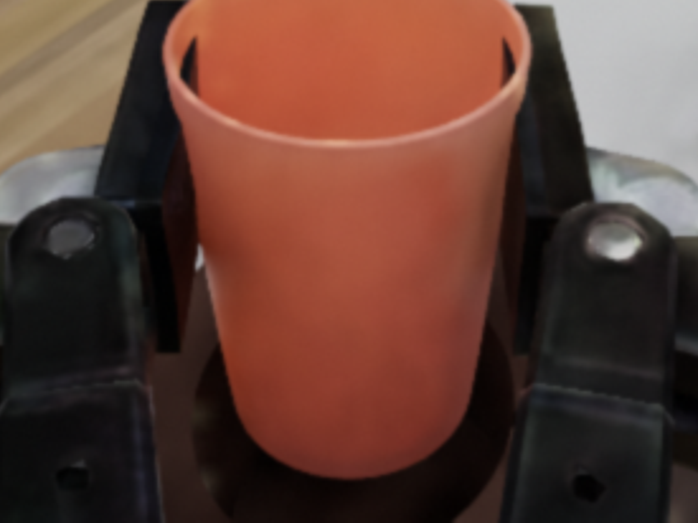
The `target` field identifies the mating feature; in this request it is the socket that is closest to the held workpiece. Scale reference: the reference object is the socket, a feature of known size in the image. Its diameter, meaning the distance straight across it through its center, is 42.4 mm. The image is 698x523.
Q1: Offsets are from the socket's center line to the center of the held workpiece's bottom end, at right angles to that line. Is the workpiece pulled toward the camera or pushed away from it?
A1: pulled
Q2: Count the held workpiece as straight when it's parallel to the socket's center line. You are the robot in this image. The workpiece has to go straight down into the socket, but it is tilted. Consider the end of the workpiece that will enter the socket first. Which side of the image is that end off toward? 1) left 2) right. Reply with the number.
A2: 1
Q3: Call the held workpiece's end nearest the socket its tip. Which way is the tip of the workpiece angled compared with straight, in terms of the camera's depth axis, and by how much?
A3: Toward the camera, 11°
